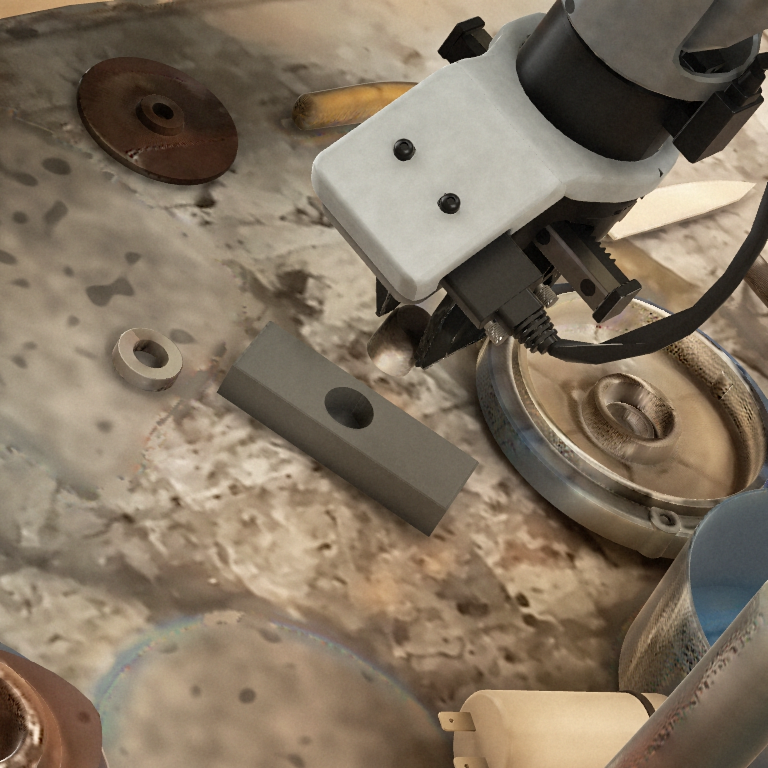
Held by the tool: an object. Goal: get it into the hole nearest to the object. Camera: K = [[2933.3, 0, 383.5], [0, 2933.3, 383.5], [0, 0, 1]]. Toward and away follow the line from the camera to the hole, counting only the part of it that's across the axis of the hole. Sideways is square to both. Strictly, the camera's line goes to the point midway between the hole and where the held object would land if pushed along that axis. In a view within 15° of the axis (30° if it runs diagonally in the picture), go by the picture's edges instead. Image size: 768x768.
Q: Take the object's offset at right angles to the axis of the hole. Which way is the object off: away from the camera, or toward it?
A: toward

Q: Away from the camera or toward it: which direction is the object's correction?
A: Away from the camera.

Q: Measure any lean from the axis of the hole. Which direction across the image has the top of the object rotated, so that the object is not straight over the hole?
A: Right

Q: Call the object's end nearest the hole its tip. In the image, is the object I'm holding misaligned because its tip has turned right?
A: No

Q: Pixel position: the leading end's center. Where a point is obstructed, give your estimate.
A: (389, 355)

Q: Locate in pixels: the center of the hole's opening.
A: (349, 407)

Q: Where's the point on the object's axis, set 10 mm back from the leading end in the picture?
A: (405, 335)

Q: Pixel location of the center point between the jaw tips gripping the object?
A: (401, 338)

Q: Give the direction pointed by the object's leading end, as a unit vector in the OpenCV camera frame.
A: [-0.50, 0.60, 0.62]

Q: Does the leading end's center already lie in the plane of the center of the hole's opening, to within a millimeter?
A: no

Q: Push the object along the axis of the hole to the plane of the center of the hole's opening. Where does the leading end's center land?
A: (345, 426)

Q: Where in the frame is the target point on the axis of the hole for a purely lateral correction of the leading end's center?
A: (393, 336)

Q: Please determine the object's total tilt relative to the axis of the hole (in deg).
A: 6
